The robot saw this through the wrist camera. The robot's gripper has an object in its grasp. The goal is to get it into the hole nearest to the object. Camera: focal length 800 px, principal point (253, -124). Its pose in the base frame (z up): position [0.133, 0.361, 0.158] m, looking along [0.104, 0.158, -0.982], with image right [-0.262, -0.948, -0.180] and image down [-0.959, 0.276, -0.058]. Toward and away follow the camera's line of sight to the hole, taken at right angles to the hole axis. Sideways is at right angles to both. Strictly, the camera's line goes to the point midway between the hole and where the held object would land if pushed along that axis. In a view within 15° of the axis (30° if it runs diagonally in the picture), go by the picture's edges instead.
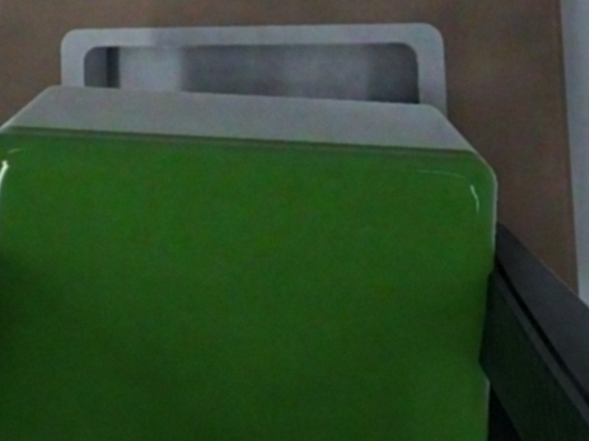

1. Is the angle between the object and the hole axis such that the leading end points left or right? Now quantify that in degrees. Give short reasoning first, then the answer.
Leading end at (234, 236)
20 mm back along its center line: (229, 314)
If it were straight, that would be at (196, 309)
The difference has a component of 31.6 px right
At about 9.8 px/mm, that's 31.6 / 9.8 = 3.2 mm
Its back end leans asin(3.2 / 20) = 9° that way, so its leading end points left
Final answer: Left, 9 degrees
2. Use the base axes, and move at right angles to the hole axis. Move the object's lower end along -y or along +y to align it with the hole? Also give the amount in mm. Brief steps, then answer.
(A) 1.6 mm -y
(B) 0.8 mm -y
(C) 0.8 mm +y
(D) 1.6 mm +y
Move right ≈ -2.9 mm, along [-0.71, -0.71, 0.00]
Move to the far side ≈ -0.7 mm, along [-0.71, 0.71, 0.00]
y: -2.9 × -0.71 + -0.7 × 0.71 = 1.6 mm
Final answer: D
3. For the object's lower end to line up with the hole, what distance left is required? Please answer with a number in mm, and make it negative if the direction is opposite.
+2.9
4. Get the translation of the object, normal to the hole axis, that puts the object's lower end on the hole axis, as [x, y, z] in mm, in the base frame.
[2.5, 1.6, 0.0]
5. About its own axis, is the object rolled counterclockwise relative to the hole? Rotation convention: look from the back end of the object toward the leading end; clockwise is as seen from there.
No
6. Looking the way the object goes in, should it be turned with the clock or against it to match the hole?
Against it
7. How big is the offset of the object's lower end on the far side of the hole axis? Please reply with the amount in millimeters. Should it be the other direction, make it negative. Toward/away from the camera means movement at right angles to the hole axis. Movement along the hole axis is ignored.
+0.7
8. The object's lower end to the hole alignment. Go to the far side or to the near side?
Near side
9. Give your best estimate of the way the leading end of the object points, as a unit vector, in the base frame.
[0.06, 0.17, -0.98]
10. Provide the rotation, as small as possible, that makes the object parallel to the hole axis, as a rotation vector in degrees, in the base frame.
[-10, 4, 0]
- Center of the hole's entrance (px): (248, 170)
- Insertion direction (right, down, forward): [0.18, 0.06, 0.98]
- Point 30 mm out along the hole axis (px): (201, 246)
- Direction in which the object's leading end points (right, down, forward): [0.00, 0.04, 1.00]
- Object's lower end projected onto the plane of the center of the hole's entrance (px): (262, 184)
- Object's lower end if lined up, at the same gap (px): (218, 219)
